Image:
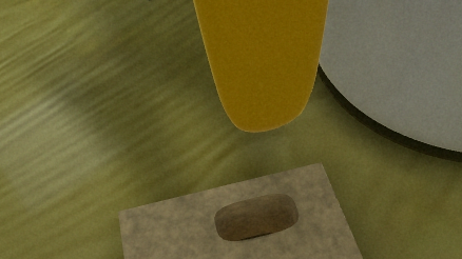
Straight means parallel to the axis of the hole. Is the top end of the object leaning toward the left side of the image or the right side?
Left side
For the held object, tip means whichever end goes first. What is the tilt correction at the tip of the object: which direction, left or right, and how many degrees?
Left, 2°
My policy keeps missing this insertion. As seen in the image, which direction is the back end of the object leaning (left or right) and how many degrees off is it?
Left, 2 degrees
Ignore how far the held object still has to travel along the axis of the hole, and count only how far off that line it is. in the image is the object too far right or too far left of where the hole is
too far right
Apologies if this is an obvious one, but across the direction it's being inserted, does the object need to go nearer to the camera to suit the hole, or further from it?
nearer
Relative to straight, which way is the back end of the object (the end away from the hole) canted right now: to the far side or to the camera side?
Far side
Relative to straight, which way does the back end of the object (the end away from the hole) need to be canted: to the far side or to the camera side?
Camera side
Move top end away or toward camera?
toward
